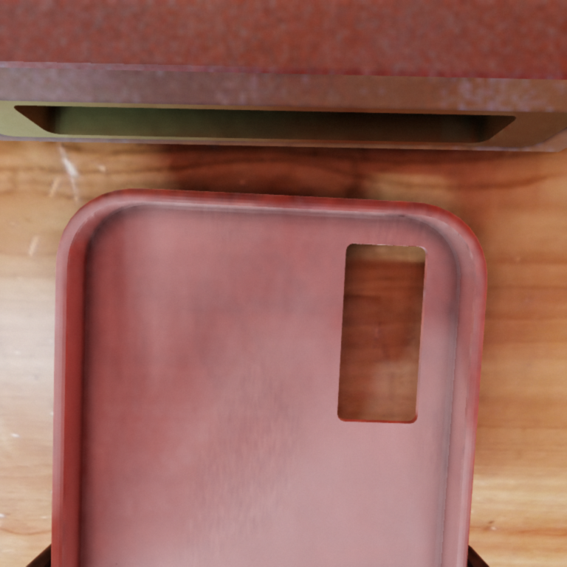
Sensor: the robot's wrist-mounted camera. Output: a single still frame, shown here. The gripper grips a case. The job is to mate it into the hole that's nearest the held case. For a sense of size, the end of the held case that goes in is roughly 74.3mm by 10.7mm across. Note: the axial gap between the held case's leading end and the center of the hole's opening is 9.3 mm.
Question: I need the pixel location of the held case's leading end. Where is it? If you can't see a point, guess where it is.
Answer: (277, 197)
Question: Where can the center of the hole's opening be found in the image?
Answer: (267, 125)
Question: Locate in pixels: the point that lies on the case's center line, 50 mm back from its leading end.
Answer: (265, 466)
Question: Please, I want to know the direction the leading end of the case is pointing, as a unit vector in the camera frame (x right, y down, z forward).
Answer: [0.05, -1.00, -0.06]
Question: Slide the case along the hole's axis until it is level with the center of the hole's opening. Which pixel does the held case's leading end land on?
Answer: (278, 146)
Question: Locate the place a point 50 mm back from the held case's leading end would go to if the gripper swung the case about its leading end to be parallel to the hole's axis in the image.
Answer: (272, 478)
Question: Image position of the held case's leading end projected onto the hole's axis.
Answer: (266, 183)
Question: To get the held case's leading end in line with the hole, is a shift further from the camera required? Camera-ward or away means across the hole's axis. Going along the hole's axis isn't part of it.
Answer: no
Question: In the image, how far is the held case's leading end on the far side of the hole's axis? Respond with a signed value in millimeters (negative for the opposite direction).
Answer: +9.6
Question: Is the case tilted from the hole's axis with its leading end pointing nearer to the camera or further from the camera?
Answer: nearer
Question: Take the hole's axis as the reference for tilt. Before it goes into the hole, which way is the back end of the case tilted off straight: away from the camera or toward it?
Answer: The back end is tilted 5° away from the camera.
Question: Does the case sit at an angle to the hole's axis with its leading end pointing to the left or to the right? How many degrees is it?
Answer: right, 1°
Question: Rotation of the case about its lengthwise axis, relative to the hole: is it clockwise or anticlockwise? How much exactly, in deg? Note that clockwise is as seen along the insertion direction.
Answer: clockwise, 1°
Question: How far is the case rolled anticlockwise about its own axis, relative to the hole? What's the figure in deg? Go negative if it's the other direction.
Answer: -1
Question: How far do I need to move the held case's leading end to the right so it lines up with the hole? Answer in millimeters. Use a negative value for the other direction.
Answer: -2.1
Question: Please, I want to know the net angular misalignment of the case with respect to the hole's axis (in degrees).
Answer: 5°
